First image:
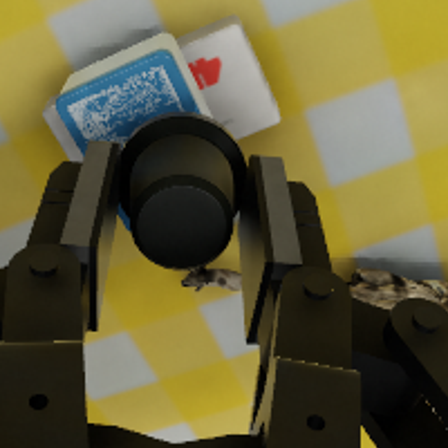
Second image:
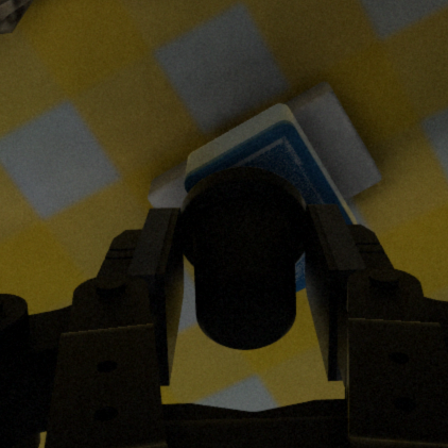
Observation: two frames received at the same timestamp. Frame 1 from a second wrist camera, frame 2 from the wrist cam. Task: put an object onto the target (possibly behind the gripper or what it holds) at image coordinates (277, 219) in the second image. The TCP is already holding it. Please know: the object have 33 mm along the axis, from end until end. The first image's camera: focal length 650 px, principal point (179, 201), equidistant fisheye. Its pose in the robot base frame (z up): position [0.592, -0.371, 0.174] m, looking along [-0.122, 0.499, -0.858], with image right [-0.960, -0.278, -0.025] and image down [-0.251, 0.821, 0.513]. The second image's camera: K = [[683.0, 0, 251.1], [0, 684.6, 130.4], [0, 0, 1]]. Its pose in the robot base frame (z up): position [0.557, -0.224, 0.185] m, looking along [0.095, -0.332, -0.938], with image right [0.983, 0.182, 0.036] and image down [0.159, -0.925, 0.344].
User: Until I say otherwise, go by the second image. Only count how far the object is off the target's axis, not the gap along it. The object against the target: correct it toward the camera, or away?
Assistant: away

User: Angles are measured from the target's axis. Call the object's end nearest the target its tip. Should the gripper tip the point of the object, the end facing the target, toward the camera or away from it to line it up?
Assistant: Away from it

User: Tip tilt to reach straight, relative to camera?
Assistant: 10° away from the camera.

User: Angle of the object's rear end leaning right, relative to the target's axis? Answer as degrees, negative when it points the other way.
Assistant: -1

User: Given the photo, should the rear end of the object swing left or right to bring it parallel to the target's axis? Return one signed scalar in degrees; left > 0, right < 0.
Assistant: -1

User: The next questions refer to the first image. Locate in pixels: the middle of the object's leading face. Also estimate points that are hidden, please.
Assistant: (181, 172)

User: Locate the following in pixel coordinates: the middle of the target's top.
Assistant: (147, 150)

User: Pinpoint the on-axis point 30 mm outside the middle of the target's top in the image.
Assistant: (137, 215)

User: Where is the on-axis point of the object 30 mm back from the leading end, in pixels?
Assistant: (181, 221)

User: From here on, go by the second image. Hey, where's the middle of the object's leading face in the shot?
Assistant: (243, 218)

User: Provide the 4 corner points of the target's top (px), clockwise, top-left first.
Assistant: (178, 182), (289, 119), (372, 254), (266, 309)

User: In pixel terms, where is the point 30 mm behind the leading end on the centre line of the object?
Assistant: (246, 308)

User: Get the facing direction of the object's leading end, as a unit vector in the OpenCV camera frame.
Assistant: [-0.03, -0.50, 0.86]

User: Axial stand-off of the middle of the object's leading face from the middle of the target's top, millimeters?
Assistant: 5 mm

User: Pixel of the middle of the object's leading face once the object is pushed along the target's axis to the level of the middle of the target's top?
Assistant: (243, 209)

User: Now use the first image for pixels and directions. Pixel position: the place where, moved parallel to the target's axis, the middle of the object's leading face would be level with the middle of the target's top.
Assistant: (181, 164)
